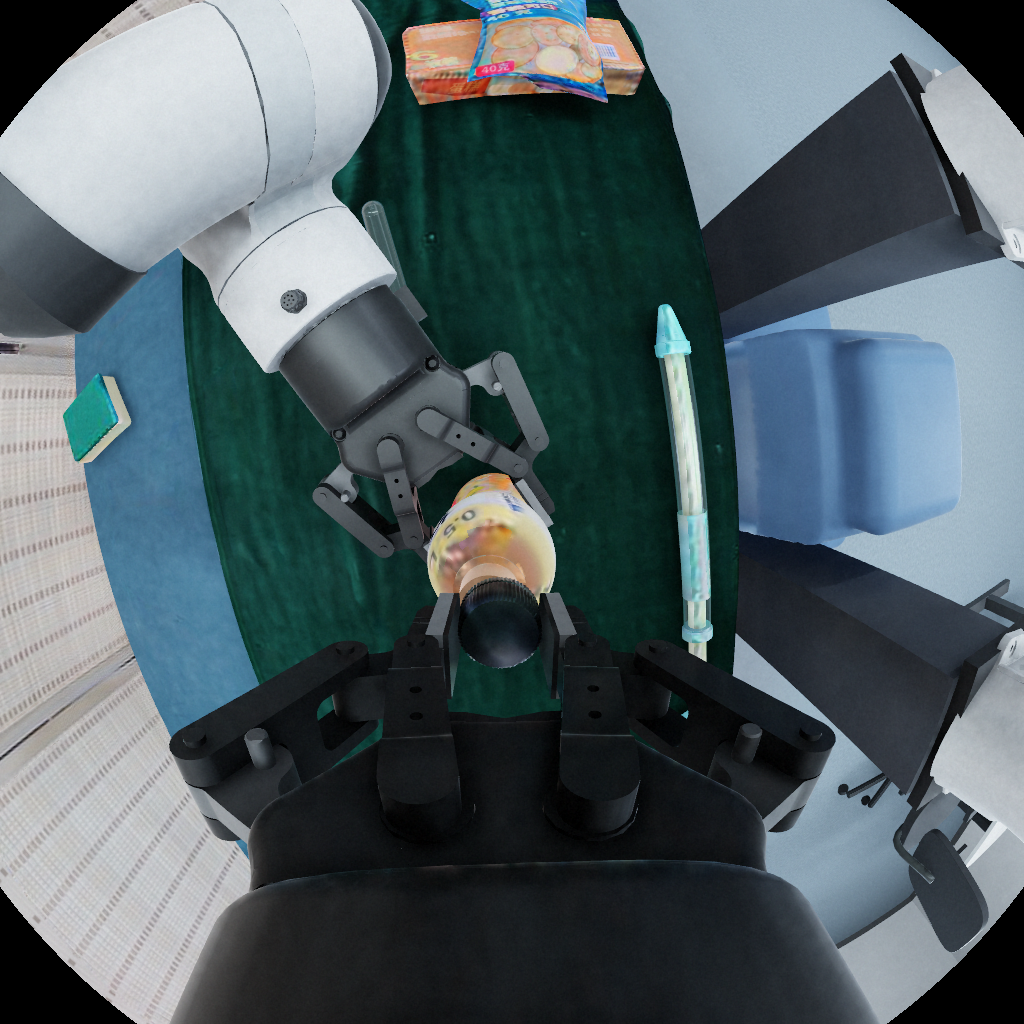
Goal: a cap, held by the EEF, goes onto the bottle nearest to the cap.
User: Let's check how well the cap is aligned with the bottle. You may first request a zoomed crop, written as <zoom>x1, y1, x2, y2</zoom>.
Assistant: <zoom>430, 560, 580, 710</zoom>
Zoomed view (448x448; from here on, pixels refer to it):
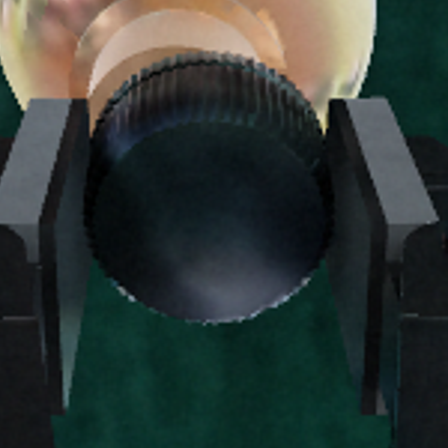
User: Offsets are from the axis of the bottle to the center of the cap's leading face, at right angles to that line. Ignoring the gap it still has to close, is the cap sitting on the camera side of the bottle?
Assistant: No
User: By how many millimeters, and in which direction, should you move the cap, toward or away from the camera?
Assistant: 1.7 mm toward the camera
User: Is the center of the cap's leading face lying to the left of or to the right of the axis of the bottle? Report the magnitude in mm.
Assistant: Right, 3.8 mm
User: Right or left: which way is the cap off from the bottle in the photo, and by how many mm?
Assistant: Right, 3.8 mm
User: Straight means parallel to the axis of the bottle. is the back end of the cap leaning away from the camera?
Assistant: yes
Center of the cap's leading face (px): (207, 160)
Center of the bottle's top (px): (177, 137)
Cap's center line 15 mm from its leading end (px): (209, 217)
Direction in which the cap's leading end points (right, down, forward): [-0.04, -0.22, 0.97]
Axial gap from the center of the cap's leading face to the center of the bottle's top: 3.6 mm
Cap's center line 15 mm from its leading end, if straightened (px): (208, 212)
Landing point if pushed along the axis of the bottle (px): (207, 149)
